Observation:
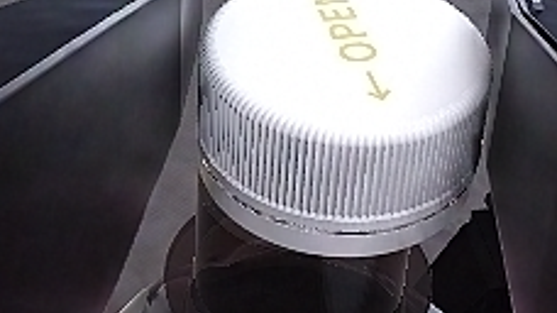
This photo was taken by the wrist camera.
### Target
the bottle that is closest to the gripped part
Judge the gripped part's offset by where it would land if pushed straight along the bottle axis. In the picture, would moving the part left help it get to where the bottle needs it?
Yes

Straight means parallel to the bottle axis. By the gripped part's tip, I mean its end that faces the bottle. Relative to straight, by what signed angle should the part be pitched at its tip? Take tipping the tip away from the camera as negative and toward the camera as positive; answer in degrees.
+3°

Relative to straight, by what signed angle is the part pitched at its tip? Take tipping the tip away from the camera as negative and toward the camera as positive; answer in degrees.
-3°

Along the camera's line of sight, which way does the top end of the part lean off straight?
Toward the camera
